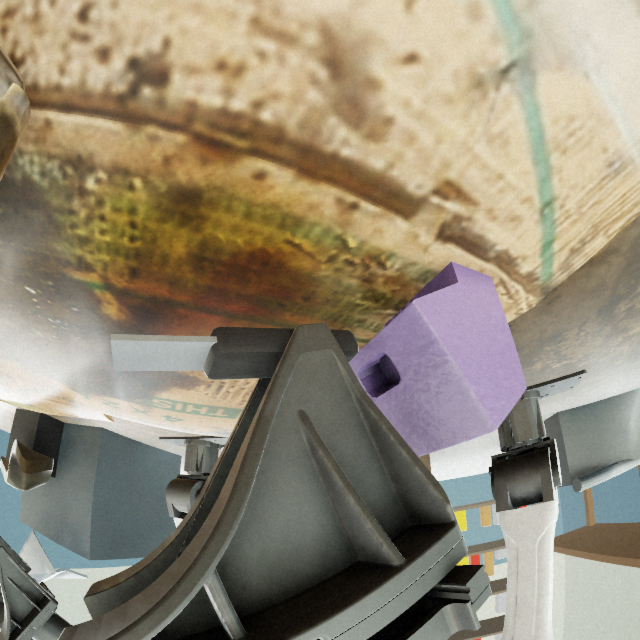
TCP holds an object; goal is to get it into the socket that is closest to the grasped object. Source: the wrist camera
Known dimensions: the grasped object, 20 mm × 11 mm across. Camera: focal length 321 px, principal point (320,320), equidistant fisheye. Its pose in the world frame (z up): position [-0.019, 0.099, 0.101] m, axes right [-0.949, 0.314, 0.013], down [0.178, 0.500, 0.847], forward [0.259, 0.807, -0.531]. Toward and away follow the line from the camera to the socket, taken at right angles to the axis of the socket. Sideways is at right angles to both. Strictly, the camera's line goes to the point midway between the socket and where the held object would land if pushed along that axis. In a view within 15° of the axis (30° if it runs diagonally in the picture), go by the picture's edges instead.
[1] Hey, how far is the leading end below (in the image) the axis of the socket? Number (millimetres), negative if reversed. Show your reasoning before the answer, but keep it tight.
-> Leading end at (347,352), socket at (378,376)
Gap along the axis ≈ 12.6 mm
Pushed straight in, it lands at (368,342)
Its miss has a component of 34.1 px toward the top of the picture
Scale that way ≈ 2.33 px/mm
Offset = 34.1 / 2.33 = 14.6 mm
Answer: -14.6
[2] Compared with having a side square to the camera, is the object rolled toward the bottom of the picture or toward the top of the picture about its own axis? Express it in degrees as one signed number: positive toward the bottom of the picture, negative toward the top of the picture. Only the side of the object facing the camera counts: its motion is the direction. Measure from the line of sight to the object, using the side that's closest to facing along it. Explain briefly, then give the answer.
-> Across its leading end, its midline runs from (343,342) to (351,362)
Square to the camera, that would run from (346,340) to (347,364)
So it's rolled about 30° toward the top of the picture
Answer: -30
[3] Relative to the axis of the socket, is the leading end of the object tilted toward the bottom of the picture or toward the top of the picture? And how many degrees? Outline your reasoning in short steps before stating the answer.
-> Leading end at (347,352)
50 mm back along its center line: (224,354)
If it were straight, that would be at (233,401)
The difference has a component of 45.2 px toward the top of the picture
At about 3.07 px/mm, that's 45.2 / 3.07 = 14.7 mm
Its tail end leans asin(14.7 / 50) = 17° that way, so its leading end points toward the bottom of the picture
Answer: Down, 17°
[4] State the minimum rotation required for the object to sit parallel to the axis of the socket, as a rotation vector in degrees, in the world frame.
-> [-13, -10, 5]
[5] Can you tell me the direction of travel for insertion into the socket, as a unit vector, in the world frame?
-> [-0.64, 0.57, -0.52]
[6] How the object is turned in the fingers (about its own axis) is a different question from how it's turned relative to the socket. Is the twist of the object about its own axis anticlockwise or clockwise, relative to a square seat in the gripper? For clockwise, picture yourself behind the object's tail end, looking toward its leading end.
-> Anticlockwise
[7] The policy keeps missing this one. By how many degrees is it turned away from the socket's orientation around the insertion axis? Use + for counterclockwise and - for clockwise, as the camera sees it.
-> 5°
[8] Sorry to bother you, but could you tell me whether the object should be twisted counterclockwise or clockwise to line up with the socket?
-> Clockwise
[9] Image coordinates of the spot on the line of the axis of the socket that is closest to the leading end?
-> (357,387)
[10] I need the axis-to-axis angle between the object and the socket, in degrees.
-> 18°
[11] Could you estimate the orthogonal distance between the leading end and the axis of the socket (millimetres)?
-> 15.3 mm
